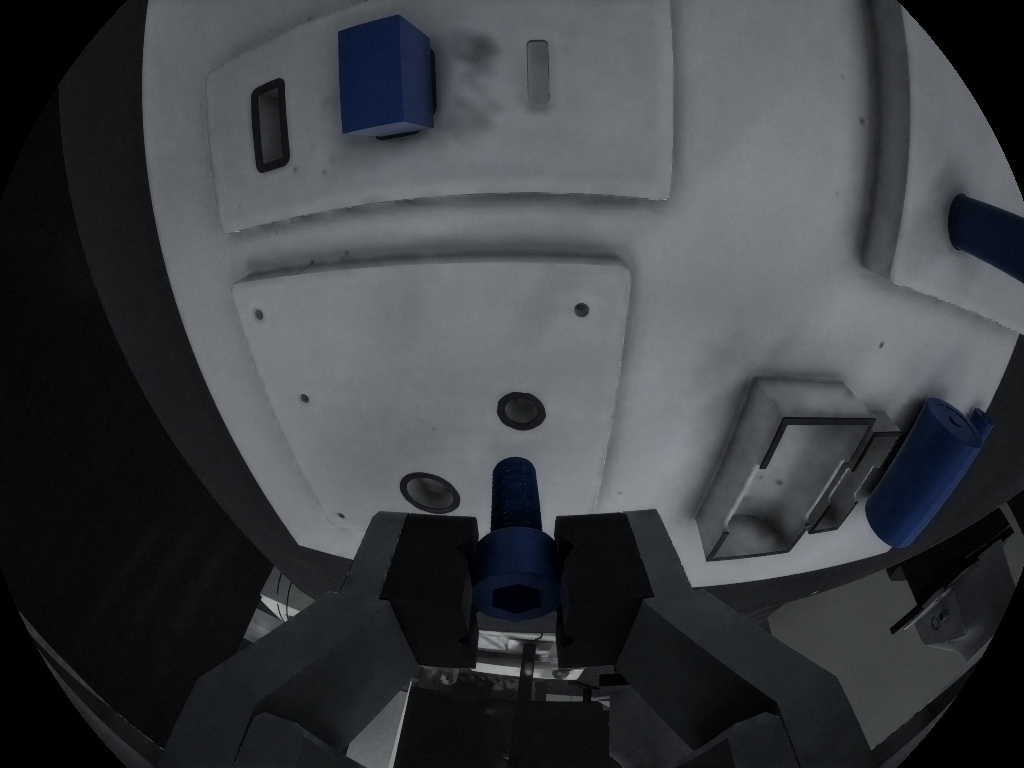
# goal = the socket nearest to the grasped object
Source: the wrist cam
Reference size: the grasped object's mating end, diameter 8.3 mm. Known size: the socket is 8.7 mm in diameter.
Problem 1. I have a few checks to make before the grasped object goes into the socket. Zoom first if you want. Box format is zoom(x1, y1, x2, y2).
zoom(370, 260, 740, 630)
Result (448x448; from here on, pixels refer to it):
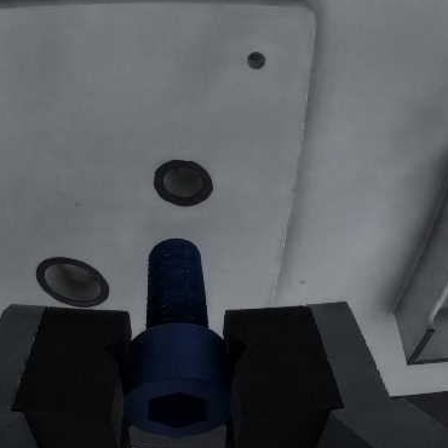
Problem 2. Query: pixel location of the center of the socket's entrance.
(182, 184)
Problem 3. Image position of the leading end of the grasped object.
(174, 257)
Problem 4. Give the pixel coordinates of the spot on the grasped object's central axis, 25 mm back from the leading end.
(177, 385)
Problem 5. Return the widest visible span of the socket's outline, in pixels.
41 px
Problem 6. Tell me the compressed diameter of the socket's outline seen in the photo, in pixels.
32 px
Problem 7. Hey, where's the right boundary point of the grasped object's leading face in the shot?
(200, 259)
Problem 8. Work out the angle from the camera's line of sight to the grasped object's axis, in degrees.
37 degrees
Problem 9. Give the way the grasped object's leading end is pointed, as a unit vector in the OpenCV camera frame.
[-0.01, -0.40, 0.91]
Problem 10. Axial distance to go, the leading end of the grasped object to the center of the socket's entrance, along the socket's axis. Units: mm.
29 mm
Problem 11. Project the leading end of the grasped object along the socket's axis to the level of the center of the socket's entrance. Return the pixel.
(190, 156)
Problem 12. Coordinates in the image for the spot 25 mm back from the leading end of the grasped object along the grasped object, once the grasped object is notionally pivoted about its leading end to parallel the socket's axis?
(151, 400)
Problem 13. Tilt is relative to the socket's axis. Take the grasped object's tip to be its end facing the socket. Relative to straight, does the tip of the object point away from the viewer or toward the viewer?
away
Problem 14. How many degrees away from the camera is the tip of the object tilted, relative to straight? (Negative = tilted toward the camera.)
10°
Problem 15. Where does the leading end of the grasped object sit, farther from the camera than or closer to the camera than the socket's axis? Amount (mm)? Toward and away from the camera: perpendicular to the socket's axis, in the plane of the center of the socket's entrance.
Closer, 7 mm
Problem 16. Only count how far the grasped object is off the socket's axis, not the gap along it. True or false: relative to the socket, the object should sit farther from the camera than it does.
True
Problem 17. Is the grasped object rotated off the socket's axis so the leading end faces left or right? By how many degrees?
Left, 6 degrees
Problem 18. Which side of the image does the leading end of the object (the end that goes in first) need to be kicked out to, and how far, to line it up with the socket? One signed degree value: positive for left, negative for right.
-6°
